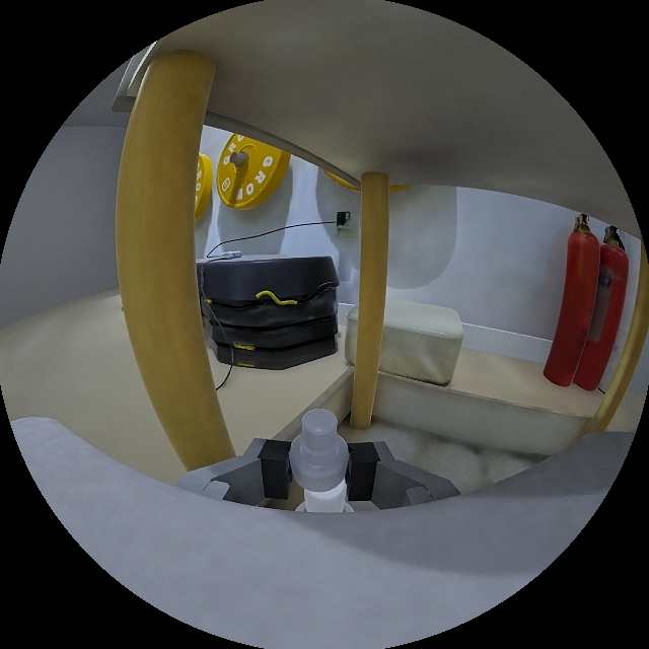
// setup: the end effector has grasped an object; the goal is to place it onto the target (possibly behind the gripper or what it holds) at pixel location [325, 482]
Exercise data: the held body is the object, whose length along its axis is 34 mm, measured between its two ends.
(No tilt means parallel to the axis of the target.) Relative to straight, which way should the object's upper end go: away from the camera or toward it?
Its upper end should go away from the camera.
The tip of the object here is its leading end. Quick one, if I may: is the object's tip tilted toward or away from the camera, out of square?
Away
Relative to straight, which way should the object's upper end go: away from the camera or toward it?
Its upper end should go away from the camera.
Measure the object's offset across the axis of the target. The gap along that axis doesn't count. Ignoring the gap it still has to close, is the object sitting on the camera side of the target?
No
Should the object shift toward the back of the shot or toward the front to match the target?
Toward the front
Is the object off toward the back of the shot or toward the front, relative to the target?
Toward the back
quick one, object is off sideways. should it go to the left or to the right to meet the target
to the right
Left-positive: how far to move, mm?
-2.6 mm
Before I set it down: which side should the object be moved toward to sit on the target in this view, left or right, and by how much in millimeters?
Right, 2.6 millimeters
